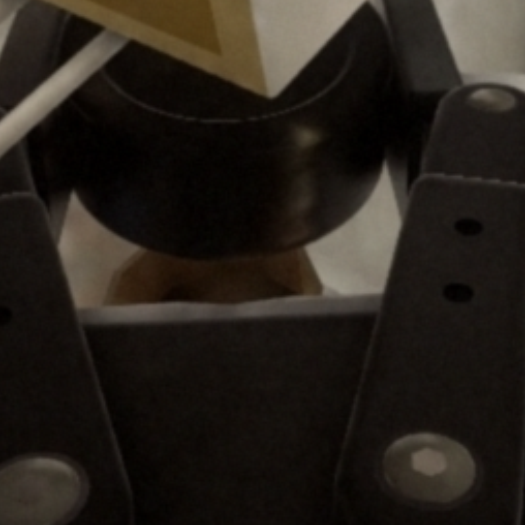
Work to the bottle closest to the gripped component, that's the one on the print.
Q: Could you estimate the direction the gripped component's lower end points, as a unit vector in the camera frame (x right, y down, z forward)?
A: [-0.04, 0.81, 0.58]

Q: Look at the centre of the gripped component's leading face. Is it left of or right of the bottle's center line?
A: Right

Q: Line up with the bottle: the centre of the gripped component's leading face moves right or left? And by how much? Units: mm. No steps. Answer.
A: 8.0 mm left

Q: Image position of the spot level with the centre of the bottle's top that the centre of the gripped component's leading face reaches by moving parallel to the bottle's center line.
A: (266, 332)

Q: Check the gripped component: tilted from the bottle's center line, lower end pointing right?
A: No

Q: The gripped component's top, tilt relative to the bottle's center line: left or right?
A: Right

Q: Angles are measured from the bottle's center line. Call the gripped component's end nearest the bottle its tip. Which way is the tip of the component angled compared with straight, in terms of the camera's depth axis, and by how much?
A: Toward the camera, 5°

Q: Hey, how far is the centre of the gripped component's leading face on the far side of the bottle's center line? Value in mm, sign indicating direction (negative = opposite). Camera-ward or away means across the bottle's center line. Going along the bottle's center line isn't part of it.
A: -8.5

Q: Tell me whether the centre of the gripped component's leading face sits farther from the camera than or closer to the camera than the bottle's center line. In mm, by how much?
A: 8.5 mm closer

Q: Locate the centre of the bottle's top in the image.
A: (210, 303)

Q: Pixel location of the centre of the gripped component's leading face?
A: (227, 145)

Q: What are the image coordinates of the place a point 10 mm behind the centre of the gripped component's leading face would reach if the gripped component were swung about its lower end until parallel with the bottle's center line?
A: (216, 94)

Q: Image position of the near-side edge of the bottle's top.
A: (231, 401)
